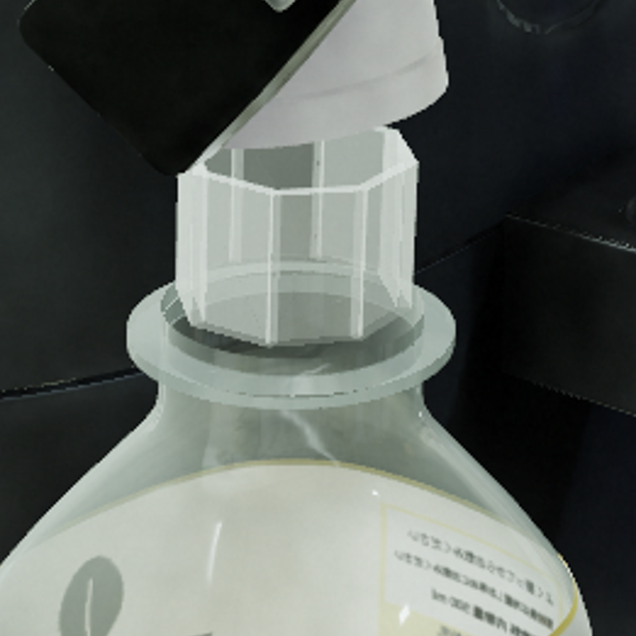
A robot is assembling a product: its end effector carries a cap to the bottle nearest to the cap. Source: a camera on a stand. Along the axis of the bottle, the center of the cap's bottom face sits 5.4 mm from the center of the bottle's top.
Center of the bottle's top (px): [298, 151]
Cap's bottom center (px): [302, 103]
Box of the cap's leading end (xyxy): [154, 60, 447, 150]
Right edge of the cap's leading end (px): [448, 83]
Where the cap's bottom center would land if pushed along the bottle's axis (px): [301, 152]
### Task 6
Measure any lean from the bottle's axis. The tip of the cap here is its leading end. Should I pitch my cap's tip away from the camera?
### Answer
Yes.
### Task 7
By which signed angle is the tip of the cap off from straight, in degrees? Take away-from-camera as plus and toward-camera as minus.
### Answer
-5°
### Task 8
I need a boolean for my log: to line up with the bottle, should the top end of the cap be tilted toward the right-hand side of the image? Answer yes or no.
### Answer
yes
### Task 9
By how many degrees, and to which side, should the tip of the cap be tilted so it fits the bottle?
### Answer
10° to the left
